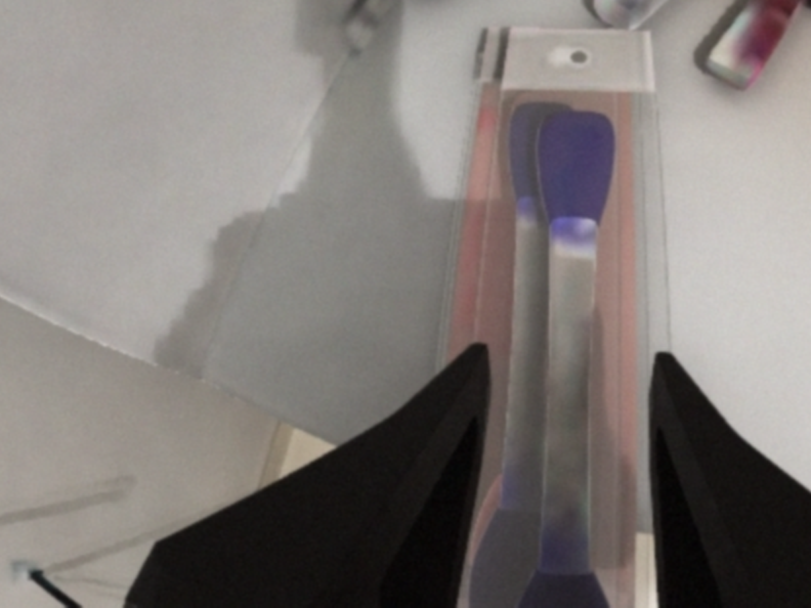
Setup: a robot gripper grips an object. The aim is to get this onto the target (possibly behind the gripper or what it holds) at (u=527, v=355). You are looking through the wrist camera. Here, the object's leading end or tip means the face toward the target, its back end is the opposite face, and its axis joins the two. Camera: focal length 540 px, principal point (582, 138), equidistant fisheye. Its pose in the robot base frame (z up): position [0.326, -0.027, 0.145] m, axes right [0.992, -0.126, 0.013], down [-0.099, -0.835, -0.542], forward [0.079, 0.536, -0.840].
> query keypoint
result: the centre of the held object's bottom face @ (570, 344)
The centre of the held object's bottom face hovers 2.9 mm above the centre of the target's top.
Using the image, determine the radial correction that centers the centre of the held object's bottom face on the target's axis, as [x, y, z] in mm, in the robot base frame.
[-10.0, -0.8, 0.0]
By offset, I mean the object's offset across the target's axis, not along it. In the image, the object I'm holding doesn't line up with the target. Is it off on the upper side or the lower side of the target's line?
upper
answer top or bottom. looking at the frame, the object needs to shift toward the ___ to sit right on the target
bottom
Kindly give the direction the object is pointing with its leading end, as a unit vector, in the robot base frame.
[0.00, -0.02, -1.00]
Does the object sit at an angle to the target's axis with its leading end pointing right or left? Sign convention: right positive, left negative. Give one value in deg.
0
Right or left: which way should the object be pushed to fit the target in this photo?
It should be pushed to the left.
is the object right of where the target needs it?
yes
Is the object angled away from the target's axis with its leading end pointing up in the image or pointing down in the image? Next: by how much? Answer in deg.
down, 1 degree
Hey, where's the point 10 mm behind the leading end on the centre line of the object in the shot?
(570, 334)
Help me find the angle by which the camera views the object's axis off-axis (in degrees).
12 degrees
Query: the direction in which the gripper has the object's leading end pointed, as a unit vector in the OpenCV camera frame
[-0.01, 0.56, 0.83]
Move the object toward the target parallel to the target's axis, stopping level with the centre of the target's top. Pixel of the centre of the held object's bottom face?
(570, 347)
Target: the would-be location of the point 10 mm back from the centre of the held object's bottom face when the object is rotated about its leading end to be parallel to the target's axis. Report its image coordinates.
(570, 335)
